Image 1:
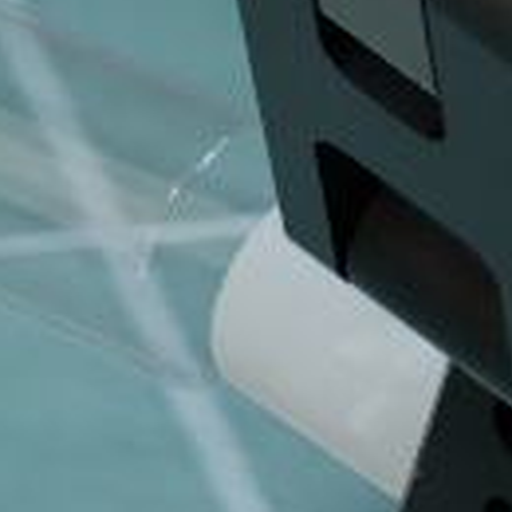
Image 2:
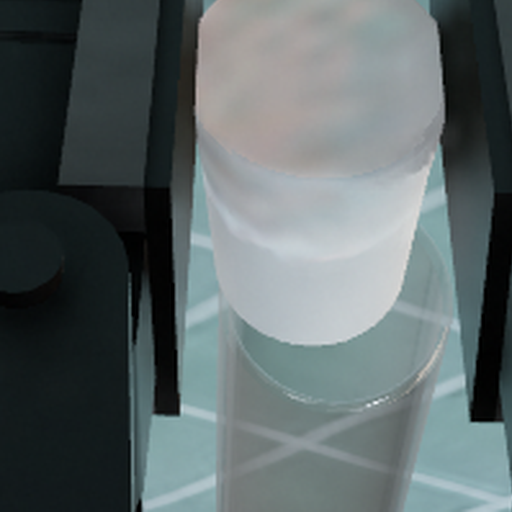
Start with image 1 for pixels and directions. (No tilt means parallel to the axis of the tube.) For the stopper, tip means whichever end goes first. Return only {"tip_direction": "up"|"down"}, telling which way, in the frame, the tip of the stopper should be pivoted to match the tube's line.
{"tip_direction": "down"}
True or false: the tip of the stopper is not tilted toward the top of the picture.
False
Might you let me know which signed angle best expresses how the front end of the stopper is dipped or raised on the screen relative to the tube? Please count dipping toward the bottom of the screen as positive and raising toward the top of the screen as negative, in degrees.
-6°
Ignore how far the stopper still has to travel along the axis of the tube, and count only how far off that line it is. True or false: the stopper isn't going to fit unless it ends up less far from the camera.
True
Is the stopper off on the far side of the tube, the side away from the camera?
Yes
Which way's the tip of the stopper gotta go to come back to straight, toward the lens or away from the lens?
Away
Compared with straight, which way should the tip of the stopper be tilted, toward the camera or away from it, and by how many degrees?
Away from the camera, 5°
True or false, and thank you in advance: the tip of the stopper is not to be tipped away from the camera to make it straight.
False
